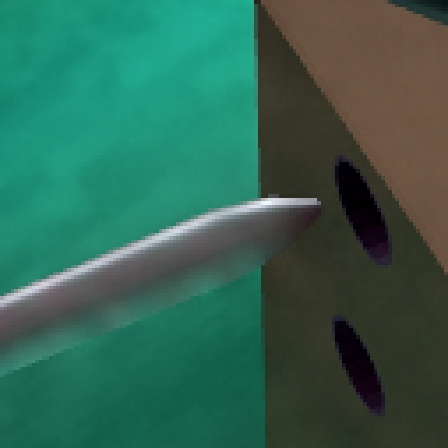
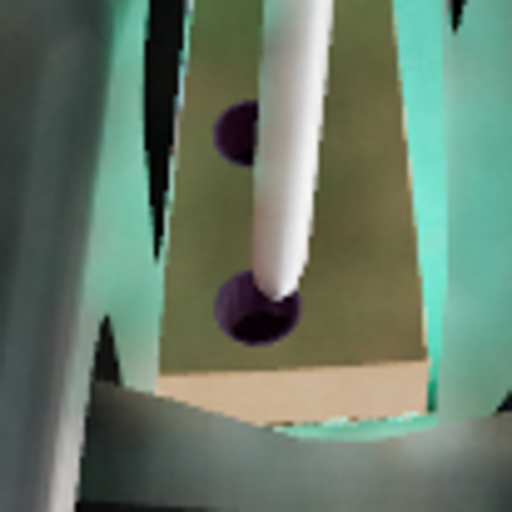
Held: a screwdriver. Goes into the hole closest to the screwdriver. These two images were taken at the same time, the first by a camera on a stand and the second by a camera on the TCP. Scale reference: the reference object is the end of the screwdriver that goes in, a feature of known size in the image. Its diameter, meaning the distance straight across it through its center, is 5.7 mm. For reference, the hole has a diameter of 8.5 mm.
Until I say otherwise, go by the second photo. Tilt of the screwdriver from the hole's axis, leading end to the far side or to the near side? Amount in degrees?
5 deg to the near side

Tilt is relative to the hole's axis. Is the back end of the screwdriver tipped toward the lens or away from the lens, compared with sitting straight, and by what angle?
Away from the lens, 5°

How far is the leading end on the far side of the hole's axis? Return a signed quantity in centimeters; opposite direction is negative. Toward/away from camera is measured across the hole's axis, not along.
0.0

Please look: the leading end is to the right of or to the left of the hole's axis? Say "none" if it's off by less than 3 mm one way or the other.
none

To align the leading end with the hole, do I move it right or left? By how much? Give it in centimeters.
0.2 cm left

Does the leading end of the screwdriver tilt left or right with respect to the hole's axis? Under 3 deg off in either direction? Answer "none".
Left
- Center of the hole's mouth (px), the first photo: (362, 211)
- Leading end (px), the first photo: (319, 206)
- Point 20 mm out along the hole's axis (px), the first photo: (135, 313)
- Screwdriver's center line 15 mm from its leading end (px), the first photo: (143, 277)
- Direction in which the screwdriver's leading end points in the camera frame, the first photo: [0.92, -0.38, 0.07]
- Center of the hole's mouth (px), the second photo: (258, 306)
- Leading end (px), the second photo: (274, 296)
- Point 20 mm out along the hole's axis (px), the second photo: (245, 221)
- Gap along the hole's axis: 0.3 cm
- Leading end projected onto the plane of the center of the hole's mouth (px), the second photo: (276, 306)
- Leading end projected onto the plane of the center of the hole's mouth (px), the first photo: (350, 192)

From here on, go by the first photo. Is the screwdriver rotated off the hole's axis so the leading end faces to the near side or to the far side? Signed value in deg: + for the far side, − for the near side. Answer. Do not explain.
-7
